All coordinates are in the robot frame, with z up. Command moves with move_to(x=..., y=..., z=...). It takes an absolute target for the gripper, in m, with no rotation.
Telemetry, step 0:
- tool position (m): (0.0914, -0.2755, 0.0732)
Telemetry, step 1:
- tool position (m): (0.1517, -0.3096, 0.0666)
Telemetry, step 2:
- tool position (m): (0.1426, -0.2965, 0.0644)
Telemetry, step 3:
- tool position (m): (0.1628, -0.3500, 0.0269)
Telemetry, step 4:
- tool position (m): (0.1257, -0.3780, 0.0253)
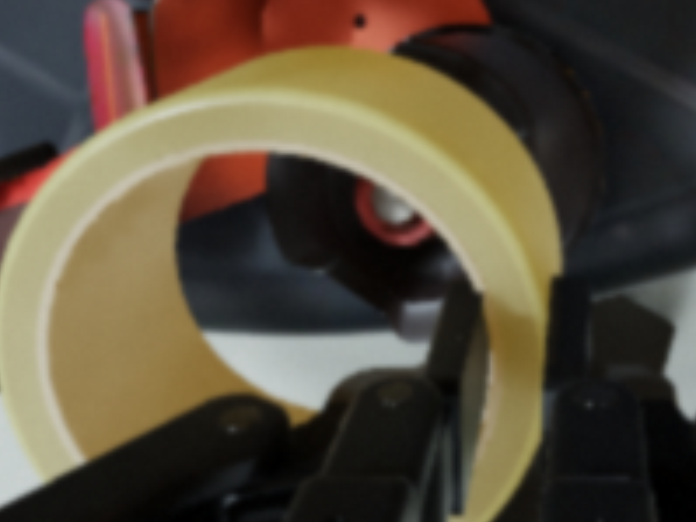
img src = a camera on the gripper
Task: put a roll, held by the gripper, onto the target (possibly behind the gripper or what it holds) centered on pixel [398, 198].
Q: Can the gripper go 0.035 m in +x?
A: move_to(x=0.1607, y=-0.3780, z=0.0253)
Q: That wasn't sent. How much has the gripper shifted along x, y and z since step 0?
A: (0.0343, -0.1025, -0.0479)
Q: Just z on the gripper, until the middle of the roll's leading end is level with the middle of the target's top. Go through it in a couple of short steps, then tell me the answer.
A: Now at (0.1257, -0.3780, 0.0253)
Move by (0.0000, 0.0000, -0.0103)
x: 0.1257 + 0.0000 = 0.1257
y: -0.3780 + 0.0000 = -0.3780
z: 0.0253 - 0.0103 = 0.0150
So: move_to(x=0.1257, y=-0.3780, z=0.0150)
